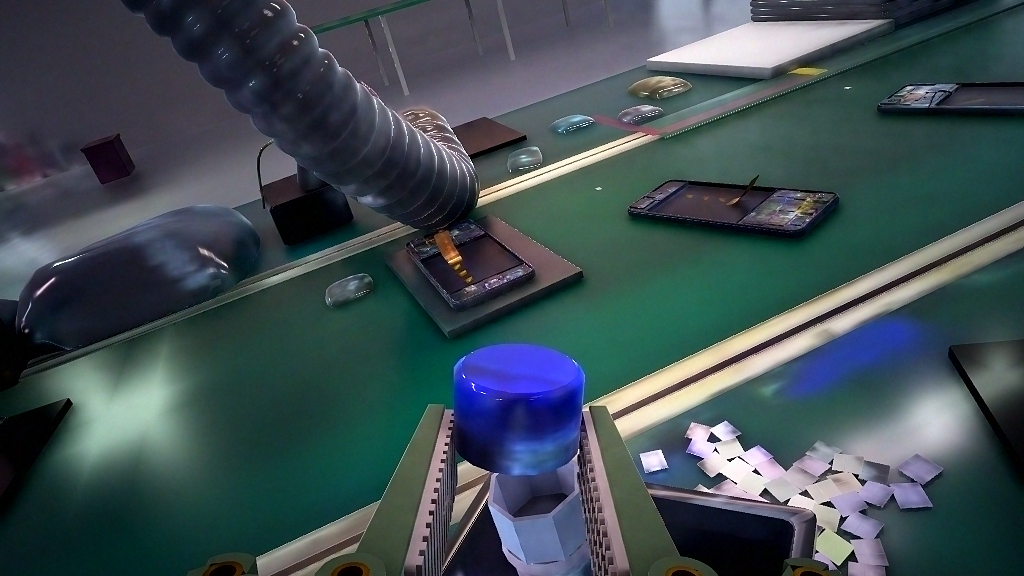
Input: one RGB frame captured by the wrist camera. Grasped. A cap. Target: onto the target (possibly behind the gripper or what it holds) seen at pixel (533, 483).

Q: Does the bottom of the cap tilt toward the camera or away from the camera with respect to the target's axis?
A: Toward
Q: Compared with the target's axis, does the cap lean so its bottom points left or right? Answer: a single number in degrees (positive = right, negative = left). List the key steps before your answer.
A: Bottom at (516, 439)
20 mm back along its center line: (519, 371)
If it were straight, that would be at (497, 380)
The difference has a component of 23.4 px right
At about 3.86 px/mm, that's 23.4 / 3.86 = 6.1 mm
Its tail end leans asin(6.1 / 20) = 18° that way, so its bottom points left
So: -18
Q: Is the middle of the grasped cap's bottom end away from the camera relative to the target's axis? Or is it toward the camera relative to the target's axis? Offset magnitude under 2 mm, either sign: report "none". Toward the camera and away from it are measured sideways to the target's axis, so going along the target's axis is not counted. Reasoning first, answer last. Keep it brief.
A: Bottom at (516, 439), target at (533, 483)
Gap along the axis ≈ 21.1 mm
Pushed straight on, it lands at (534, 494)
Its miss has a component of 10.9 px toward the camera
Scale that way ≈ 2.49 px/mm
Offset = 10.9 / 2.49 = 4.4 mm
So: Toward
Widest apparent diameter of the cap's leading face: 126 px
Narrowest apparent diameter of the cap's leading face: 67 px
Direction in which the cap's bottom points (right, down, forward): [-0.03, 0.95, 0.31]
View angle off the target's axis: 47°
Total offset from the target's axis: 4.5 mm
